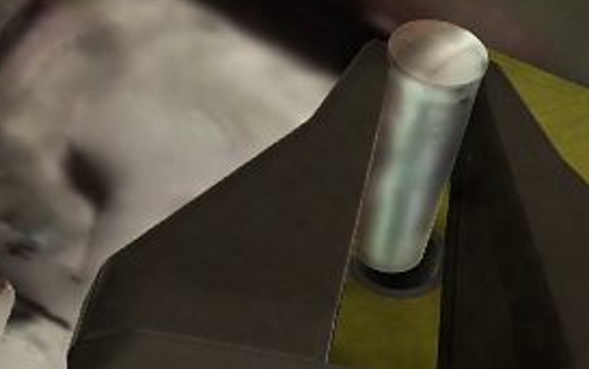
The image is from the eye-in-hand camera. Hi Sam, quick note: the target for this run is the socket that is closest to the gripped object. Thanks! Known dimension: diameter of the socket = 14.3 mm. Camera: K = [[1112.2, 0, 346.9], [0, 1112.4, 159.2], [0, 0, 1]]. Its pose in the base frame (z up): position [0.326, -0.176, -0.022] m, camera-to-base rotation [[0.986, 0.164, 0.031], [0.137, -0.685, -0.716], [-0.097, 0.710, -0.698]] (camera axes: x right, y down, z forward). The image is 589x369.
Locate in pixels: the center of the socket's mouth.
(395, 254)
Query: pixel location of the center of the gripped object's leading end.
(386, 245)
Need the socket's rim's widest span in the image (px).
89 px
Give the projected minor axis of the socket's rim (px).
68 px
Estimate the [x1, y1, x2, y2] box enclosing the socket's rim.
[352, 220, 439, 290]
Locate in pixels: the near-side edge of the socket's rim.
(387, 288)
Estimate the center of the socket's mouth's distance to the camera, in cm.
18.0 cm
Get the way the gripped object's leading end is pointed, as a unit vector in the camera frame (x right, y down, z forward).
[-0.15, 0.70, 0.70]
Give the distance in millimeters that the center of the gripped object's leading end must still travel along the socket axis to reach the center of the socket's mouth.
2.0 mm
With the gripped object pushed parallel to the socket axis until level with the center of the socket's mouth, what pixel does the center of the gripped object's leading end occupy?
(384, 253)
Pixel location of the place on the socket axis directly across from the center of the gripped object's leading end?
(397, 246)
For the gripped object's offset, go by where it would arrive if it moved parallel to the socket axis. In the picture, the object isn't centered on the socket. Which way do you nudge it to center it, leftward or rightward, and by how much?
Rightward, 1.7 mm
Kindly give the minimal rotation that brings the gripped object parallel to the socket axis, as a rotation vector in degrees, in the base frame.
[1, 0, 0]
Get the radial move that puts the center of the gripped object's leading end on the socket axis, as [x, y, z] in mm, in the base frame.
[1.8, 0.0, -0.3]
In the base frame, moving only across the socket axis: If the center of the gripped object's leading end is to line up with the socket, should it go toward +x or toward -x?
+x
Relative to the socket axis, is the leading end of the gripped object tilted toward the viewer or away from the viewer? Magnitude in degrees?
toward, 1.1°
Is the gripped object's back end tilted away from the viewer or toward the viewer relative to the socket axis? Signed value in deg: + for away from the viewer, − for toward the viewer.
+1.1
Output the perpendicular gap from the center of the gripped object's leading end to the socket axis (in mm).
1.8 mm
